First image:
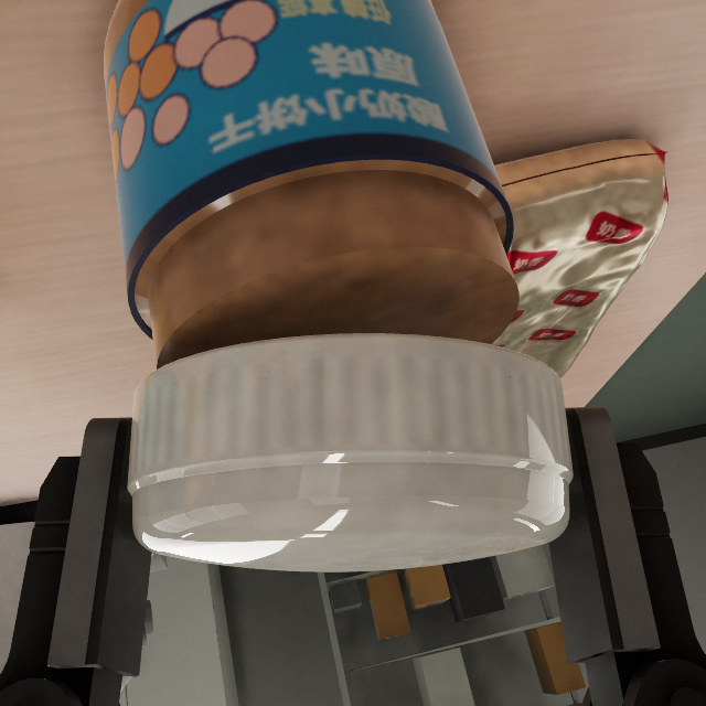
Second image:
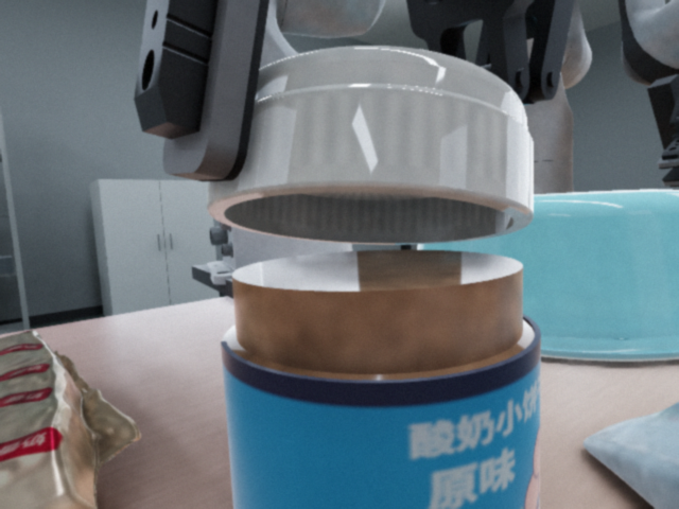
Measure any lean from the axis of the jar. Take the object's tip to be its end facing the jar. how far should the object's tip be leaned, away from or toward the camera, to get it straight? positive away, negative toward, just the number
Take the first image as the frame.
+5°

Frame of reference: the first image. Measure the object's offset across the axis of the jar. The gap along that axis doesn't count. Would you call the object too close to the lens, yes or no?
No

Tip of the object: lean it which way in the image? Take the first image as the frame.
Left

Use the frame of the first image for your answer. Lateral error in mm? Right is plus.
-1.0 mm
